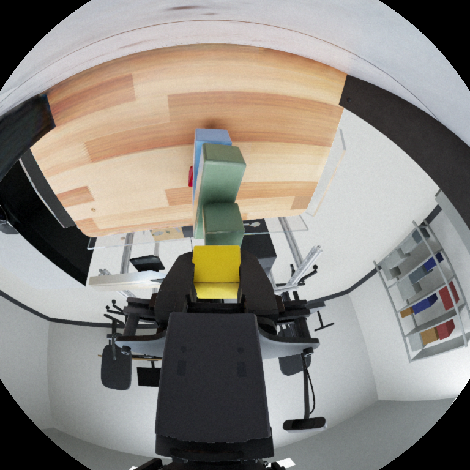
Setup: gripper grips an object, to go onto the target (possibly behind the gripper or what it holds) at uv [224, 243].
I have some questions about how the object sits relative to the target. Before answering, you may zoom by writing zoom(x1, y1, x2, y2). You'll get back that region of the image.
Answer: zoom(160, 210, 270, 320)
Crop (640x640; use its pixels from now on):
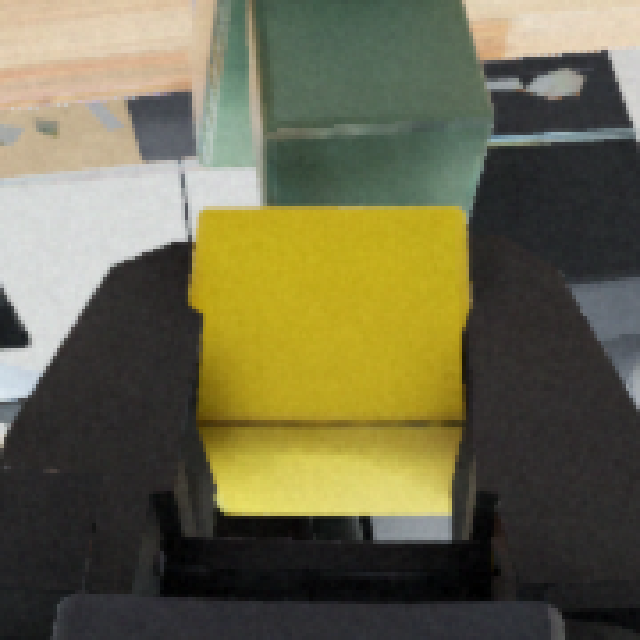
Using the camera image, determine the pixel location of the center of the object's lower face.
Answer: (336, 271)
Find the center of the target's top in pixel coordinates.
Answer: (373, 196)
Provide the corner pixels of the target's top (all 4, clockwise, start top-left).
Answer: (262, 132), (499, 118), (465, 248), (265, 264)
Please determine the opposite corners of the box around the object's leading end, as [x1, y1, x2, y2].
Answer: [196, 202, 467, 327]
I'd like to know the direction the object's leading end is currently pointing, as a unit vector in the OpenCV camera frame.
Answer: [-0.03, -0.79, 0.61]
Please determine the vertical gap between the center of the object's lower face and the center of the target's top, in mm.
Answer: 12.4 mm
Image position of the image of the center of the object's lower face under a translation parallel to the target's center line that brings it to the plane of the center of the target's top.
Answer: (325, 187)
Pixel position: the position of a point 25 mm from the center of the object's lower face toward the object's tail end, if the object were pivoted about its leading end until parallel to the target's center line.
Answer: (365, 465)
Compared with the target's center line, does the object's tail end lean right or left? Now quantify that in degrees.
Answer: Left, 8°
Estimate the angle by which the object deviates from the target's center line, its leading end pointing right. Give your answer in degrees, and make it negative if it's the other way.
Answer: 8
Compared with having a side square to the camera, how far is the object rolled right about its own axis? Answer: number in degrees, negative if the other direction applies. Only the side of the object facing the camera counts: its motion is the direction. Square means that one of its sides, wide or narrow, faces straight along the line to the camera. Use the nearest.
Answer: -3
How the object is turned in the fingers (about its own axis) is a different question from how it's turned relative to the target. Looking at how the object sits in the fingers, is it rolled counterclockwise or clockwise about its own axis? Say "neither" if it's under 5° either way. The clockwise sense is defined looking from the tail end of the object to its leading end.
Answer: neither
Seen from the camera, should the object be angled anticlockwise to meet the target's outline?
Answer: No
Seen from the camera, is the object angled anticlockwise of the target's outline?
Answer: Yes
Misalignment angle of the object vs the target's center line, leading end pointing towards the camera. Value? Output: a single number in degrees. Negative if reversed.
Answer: -1
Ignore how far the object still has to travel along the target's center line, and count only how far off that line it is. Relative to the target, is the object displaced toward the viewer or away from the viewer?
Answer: Toward the viewer
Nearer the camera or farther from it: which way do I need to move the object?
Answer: Farther from it.
